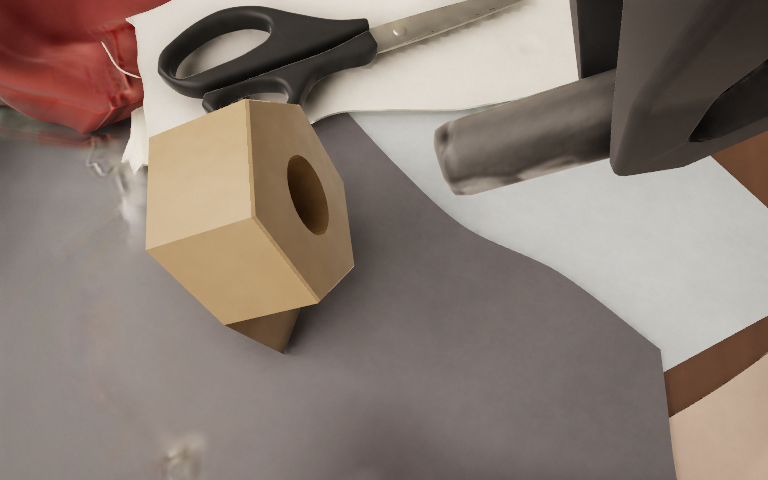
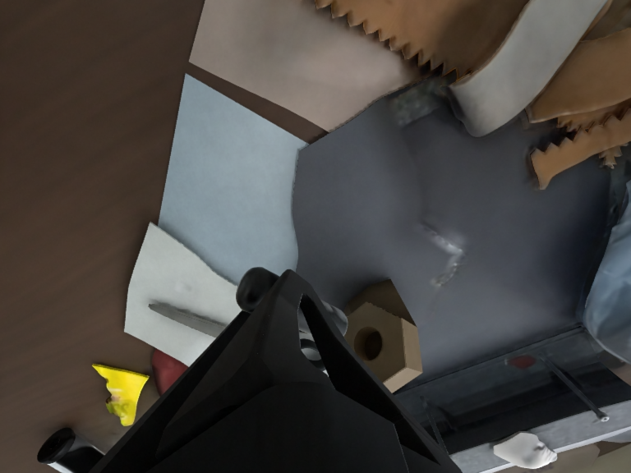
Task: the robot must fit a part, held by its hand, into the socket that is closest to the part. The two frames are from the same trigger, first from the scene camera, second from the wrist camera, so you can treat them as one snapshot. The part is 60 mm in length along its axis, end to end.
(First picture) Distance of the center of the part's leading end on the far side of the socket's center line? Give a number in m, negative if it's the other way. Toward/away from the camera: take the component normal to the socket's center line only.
0.0022

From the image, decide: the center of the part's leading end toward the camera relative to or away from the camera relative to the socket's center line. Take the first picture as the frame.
away

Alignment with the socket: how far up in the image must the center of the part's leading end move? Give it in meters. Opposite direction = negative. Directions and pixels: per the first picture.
0.0018

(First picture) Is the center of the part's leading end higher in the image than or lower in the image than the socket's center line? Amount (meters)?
lower, 0.0018 m

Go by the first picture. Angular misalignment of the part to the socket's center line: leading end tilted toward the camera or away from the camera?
toward
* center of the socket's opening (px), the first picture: (309, 195)
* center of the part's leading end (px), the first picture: (438, 163)
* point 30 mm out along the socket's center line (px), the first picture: (434, 156)
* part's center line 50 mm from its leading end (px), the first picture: (693, 88)
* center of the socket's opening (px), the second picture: (367, 343)
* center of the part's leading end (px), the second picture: (337, 327)
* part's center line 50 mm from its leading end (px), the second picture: (265, 295)
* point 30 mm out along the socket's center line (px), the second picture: (339, 332)
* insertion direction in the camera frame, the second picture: [0.61, 0.45, 0.65]
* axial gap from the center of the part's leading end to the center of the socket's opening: 0.0303 m
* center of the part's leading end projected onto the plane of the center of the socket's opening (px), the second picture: (365, 338)
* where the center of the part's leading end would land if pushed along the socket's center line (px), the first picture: (315, 201)

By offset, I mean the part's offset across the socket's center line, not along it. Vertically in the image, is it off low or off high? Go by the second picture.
High

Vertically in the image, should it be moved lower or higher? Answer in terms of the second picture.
Lower

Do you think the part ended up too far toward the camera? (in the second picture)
No
